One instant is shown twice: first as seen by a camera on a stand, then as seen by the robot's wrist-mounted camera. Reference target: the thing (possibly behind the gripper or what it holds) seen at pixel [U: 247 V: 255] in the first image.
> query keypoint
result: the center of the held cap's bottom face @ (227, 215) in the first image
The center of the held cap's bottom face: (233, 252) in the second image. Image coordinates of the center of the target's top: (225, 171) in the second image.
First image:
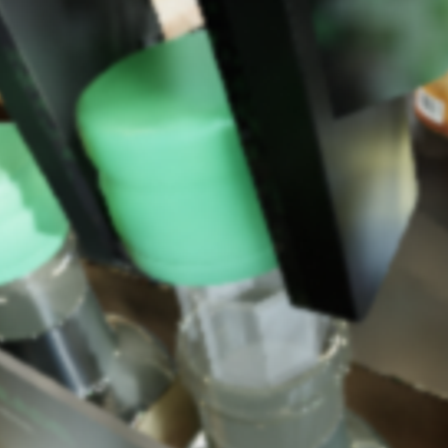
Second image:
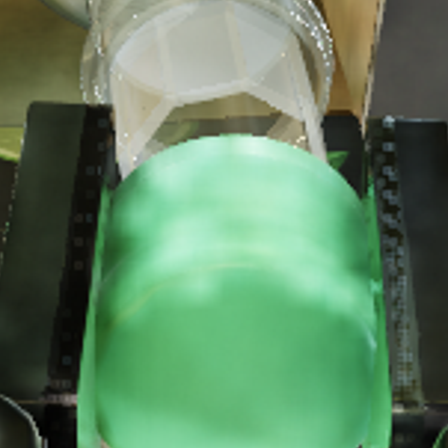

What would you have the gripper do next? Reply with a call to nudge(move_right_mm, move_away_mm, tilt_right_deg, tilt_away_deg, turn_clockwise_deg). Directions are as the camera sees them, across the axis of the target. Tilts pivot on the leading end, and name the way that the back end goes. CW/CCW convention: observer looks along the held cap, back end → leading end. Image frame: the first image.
nudge(1.7, 2.2, 4, -4, 0)
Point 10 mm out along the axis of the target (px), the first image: (237, 194)
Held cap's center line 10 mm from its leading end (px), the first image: (207, 142)
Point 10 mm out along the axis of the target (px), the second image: (237, 234)
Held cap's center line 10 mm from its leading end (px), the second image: (234, 322)
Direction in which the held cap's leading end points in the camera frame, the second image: [-0.02, -0.47, 0.88]
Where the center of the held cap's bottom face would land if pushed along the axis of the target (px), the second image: (223, 195)
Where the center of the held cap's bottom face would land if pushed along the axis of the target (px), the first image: (236, 268)
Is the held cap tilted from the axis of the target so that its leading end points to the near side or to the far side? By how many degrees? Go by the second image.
2° to the far side
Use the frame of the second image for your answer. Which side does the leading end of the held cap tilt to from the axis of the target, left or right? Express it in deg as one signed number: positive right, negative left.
+6
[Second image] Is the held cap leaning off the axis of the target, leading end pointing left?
No
